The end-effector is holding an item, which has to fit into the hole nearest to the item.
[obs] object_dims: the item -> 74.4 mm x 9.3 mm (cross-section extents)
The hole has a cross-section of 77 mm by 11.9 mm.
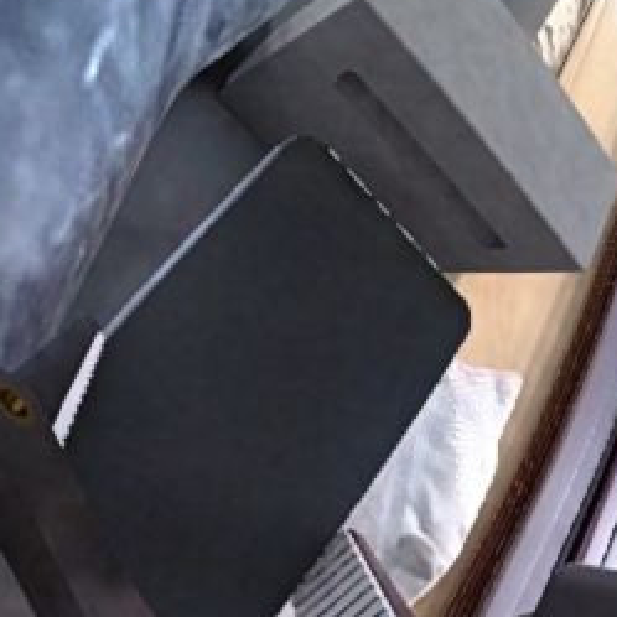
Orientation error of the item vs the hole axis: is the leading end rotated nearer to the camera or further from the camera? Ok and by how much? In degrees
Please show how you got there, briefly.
If it were straight, the item would be seen about 65° from end-on
It's seen about 61° from end-on
Its tail end leans 65 - 61 = 4° nearer to the camera, so its leading end points further from the camera
Answer: further, 4°

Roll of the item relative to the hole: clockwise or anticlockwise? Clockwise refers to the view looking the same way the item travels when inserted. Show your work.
Across its leading end, its midline runs from (309, 136) to (465, 307)
Matched to the hole, that would run from (316, 133) to (457, 307)
So it's rolled about 7° anticlockwise
Answer: anticlockwise

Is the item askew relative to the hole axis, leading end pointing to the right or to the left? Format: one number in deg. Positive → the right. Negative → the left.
5

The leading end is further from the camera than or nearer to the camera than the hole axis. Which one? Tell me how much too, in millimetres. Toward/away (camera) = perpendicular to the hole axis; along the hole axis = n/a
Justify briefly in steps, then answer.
Leading end at (392, 227), hole at (425, 169)
Gap along the axis ≈ 24.0 mm
Pushed straight in, it lands at (432, 164)
Its miss has a component of 7.8 px nearer to the camera
Scale that way ≈ 1.8 px/mm
Offset = 7.8 / 1.8 = 4.3 mm
Answer: nearer, 4.3 mm

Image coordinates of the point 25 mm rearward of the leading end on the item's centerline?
(340, 295)

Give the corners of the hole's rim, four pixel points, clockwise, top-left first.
(328, 80), (352, 68), (509, 248), (483, 249)

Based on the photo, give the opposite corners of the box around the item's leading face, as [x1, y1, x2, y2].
[302, 131, 475, 308]

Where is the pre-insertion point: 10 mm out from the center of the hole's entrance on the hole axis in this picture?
(410, 193)

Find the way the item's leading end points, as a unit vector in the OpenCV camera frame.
[0.54, -0.67, 0.51]
